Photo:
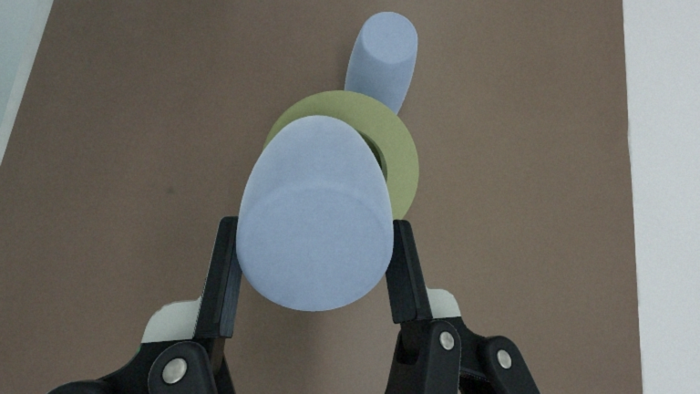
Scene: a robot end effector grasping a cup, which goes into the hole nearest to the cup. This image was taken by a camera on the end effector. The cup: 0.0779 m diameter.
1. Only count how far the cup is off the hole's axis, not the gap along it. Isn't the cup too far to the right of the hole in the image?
No

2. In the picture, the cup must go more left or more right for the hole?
More right

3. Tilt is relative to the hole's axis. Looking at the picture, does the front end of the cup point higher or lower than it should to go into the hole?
higher

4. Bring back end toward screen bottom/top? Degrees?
Toward screen top, 8.0°

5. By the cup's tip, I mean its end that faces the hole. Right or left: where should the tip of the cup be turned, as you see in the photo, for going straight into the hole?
right

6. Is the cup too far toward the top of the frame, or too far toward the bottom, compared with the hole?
Too far toward the top
